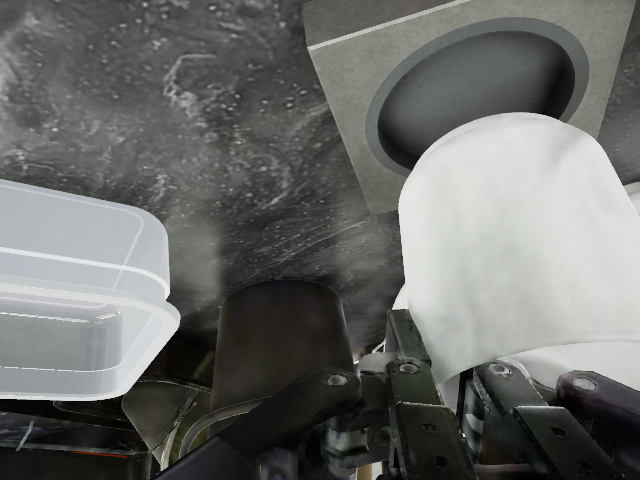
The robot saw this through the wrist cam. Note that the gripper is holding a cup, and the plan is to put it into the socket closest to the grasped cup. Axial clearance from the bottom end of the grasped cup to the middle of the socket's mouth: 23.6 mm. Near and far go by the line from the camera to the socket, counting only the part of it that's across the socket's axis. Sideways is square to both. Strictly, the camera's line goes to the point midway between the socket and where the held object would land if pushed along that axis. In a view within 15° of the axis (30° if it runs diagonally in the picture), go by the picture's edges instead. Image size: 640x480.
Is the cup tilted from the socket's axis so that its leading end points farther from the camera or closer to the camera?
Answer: Farther
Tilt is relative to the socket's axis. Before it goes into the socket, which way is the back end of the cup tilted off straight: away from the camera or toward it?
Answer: The back end is tilted 9° toward the camera.
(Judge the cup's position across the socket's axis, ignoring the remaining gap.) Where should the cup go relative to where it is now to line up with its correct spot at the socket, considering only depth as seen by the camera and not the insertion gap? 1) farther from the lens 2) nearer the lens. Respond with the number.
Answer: 2
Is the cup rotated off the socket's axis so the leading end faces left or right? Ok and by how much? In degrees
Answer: Right, 2°
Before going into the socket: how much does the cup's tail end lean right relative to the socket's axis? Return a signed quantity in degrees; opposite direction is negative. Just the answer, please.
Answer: -2
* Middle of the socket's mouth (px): (472, 114)
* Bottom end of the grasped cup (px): (493, 178)
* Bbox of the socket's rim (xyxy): [377, 31, 574, 174]
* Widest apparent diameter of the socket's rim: 208 px
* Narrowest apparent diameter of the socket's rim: 128 px
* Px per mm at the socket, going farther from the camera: 1.6
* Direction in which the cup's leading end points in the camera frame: [0.01, -0.79, 0.62]
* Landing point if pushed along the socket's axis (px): (478, 134)
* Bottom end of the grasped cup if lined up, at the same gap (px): (488, 160)
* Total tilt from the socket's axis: 9°
